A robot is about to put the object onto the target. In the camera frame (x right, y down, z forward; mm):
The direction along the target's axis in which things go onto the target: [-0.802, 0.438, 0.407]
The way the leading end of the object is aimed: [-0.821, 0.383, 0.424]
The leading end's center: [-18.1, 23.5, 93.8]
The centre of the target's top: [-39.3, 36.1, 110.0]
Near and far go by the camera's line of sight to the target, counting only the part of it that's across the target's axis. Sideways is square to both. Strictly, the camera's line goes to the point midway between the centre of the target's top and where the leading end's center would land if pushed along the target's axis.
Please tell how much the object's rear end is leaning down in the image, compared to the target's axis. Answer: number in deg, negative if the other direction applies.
3
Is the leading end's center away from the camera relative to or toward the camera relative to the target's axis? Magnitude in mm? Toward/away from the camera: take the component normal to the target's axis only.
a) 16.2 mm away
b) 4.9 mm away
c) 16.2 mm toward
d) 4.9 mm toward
d
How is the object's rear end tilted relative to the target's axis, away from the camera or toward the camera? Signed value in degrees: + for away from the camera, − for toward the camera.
-1
